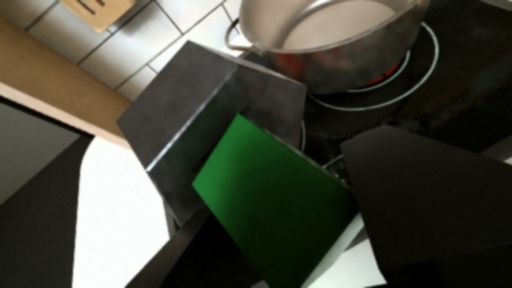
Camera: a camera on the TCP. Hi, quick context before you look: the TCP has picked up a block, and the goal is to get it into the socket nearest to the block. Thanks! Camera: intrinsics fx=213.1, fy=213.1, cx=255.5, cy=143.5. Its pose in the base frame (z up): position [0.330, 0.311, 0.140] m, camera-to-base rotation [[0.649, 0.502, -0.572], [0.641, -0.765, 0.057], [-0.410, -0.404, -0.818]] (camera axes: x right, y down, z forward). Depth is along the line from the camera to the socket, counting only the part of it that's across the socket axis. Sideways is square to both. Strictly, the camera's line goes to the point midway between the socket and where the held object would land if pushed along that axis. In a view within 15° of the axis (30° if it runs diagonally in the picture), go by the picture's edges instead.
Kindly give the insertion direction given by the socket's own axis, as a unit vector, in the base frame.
[-1.00, 0.00, 0.00]
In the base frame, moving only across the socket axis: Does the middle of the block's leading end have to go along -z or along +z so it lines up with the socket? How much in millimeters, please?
-z, 1.9 mm
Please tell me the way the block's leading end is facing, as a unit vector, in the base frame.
[-1.00, 0.01, -0.01]
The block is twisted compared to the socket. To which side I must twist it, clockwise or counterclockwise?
Clockwise
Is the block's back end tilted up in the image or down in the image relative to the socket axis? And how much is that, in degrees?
down, 0.6 deg
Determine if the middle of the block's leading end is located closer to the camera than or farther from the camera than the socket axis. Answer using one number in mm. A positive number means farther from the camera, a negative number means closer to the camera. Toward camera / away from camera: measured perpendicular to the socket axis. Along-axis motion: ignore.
-1.9
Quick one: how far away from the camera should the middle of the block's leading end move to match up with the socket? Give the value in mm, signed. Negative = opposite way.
1.9
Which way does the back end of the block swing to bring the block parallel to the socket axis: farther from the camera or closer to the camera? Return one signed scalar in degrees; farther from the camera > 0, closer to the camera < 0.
0.3
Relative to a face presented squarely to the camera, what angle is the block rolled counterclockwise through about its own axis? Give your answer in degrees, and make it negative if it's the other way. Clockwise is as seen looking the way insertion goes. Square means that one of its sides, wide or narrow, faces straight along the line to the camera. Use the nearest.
13.2
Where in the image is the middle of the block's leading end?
(249, 161)
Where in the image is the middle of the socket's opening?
(247, 159)
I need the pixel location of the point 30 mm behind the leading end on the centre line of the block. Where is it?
(316, 220)
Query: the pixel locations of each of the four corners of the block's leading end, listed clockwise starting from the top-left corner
(237, 111), (290, 144), (257, 192), (190, 184)
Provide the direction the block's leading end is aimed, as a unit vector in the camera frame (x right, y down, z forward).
[-0.64, -0.51, 0.58]
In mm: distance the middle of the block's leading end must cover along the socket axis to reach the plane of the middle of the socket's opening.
2.5 mm
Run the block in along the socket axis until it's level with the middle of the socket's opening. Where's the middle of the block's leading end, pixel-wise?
(245, 157)
